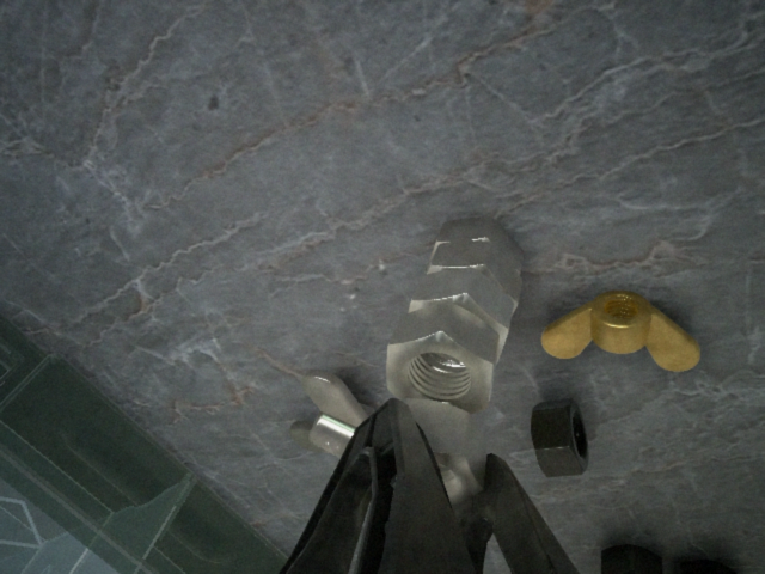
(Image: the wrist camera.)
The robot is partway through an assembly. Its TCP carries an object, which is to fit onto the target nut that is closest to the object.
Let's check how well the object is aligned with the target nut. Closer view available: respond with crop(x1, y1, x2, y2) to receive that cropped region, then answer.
crop(280, 260, 560, 540)
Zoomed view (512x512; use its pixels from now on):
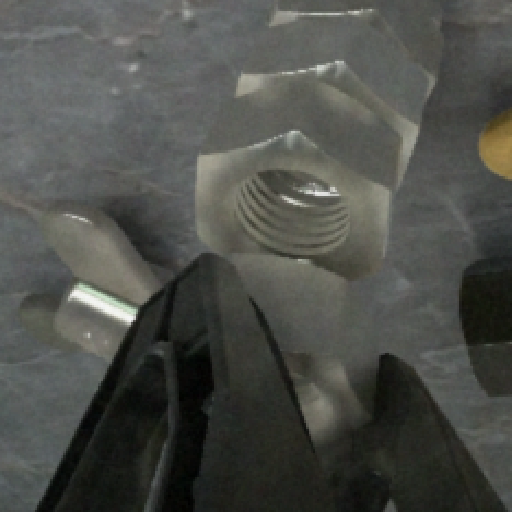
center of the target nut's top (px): x=288, y=222
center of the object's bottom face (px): x=275, y=309
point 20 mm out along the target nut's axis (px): x=253, y=346
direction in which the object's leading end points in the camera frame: [0.19, -0.70, 0.69]
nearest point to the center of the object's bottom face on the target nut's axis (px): x=282, y=243
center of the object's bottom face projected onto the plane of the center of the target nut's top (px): x=281, y=288

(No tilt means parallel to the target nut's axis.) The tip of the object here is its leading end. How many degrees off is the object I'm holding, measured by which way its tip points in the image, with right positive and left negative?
-5°

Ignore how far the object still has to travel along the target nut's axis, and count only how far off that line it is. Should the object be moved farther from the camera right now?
No

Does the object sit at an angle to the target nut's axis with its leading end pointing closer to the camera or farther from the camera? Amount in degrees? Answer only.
closer, 9°

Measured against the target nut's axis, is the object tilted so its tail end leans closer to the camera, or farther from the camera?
farther
